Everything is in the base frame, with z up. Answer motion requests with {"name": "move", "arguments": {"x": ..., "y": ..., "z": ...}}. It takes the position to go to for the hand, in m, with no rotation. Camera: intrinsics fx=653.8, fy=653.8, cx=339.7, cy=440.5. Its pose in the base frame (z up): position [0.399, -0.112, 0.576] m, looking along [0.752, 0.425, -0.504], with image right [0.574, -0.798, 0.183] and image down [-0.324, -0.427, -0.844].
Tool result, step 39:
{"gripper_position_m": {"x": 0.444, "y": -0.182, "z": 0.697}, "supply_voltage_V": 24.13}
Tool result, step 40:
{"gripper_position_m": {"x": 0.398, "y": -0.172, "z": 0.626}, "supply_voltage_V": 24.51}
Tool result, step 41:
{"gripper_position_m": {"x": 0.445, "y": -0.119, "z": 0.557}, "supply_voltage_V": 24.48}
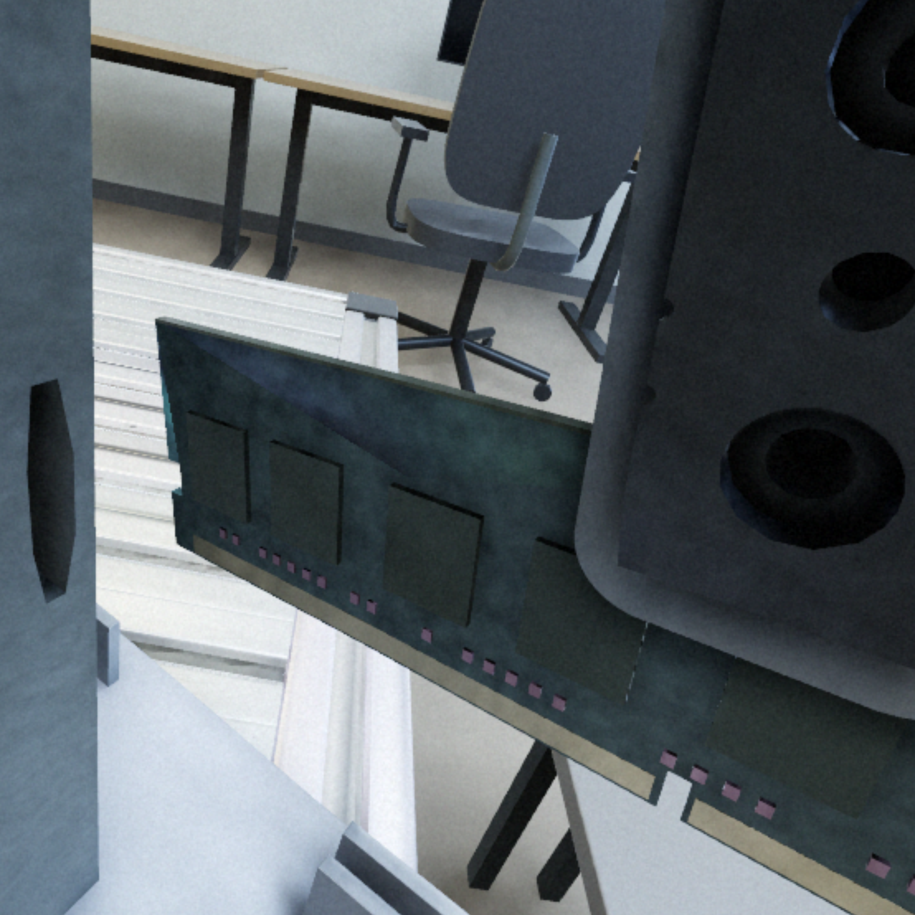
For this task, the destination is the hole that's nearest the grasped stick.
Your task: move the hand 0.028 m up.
{"name": "move", "arguments": {"x": 0.445, "y": -0.119, "z": 0.585}}
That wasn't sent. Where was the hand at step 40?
{"x": 0.398, "y": -0.172, "z": 0.626}
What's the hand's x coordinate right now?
0.445 m
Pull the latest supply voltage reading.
24.48 V
